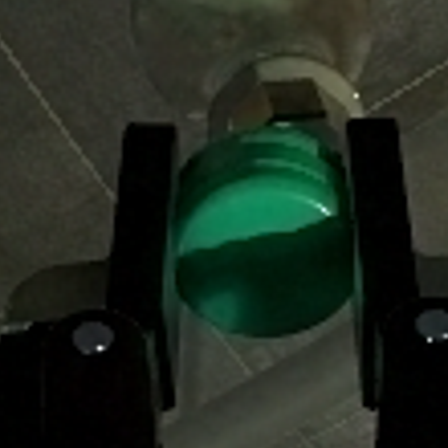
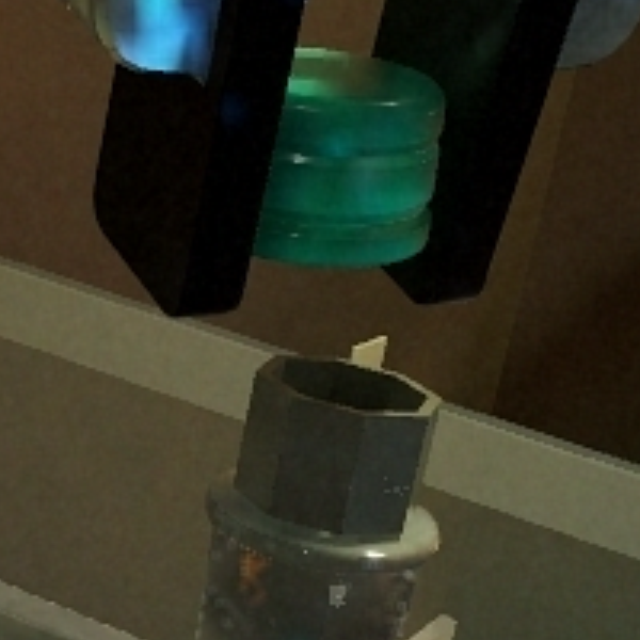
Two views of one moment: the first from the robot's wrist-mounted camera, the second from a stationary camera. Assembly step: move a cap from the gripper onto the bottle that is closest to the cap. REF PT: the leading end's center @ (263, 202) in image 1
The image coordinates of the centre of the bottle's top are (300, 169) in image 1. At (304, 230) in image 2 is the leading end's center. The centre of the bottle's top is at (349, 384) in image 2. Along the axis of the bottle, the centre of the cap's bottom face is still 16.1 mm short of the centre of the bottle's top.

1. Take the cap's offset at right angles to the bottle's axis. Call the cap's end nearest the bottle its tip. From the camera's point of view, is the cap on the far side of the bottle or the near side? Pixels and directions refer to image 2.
The near side
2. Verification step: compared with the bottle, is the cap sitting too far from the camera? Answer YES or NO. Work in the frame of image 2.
NO
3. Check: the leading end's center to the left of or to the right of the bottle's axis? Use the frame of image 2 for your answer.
left
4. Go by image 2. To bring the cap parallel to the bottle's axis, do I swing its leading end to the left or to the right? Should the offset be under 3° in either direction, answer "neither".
left
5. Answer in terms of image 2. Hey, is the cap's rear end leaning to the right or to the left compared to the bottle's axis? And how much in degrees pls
4° left
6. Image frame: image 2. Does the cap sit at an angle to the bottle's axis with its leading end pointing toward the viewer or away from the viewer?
away
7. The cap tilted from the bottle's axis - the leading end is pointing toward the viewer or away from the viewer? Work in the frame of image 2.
away
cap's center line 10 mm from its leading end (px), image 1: (265, 239)
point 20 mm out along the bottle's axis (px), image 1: (321, 230)
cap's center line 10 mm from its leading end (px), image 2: (315, 137)
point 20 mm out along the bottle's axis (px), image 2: (386, 205)
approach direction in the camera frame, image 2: [-0.18, 0.94, 0.29]
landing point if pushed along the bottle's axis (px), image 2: (276, 374)
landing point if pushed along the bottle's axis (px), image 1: (250, 154)
